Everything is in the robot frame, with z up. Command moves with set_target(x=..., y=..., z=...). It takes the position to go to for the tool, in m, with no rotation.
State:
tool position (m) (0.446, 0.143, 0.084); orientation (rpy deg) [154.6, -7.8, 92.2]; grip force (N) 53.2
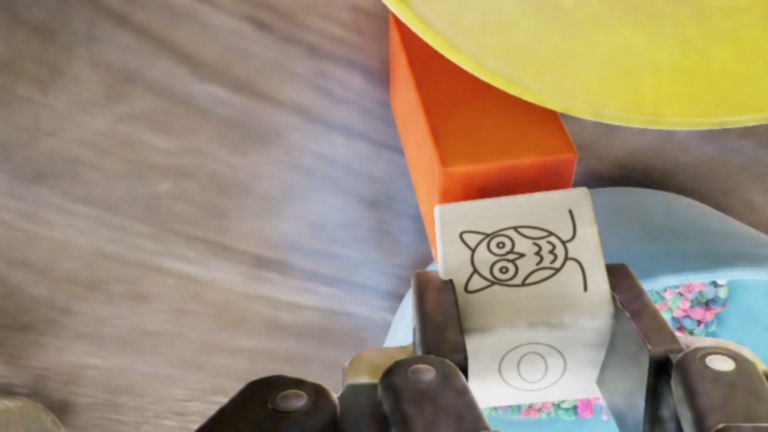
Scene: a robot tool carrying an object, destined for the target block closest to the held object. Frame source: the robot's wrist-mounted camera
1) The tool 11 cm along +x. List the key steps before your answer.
Now at (0.446, 0.143, 0.084)
Move by (0.110, 0.000, 0.000)
x: 0.446 + 0.110 = 0.556
y: 0.143 + 0.000 = 0.143
z: 0.084 + 0.000 = 0.084
So: set_target(x=0.556, y=0.143, z=0.084)

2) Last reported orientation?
[154.6, -7.8, 92.2]
